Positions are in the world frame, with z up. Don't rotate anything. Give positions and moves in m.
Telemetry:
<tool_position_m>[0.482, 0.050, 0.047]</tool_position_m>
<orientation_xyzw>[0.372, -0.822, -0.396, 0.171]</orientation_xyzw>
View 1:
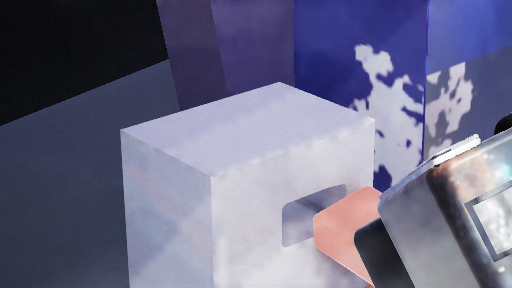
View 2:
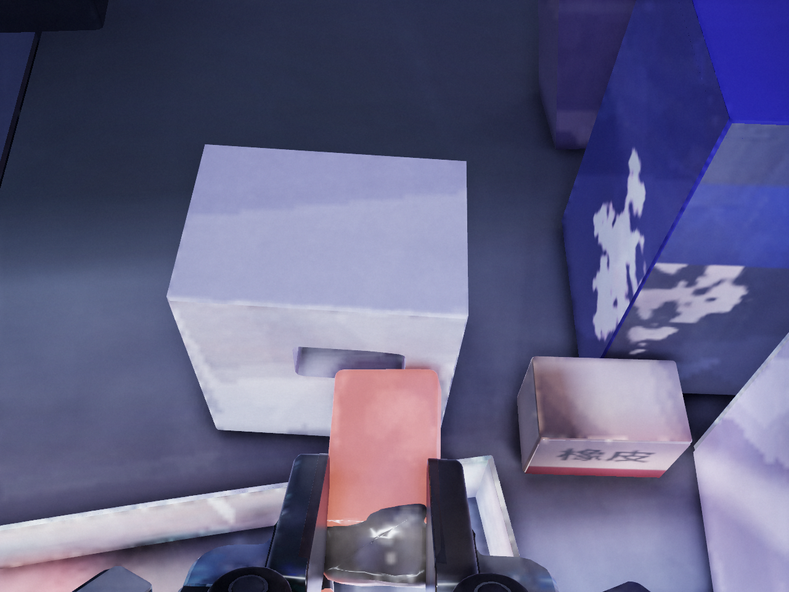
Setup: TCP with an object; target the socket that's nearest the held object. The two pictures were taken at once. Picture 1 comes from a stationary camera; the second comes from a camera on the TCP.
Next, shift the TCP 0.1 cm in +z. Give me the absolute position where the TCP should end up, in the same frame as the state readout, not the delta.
[0.482, 0.050, 0.048]
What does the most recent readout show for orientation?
[0.372, -0.822, -0.396, 0.171]
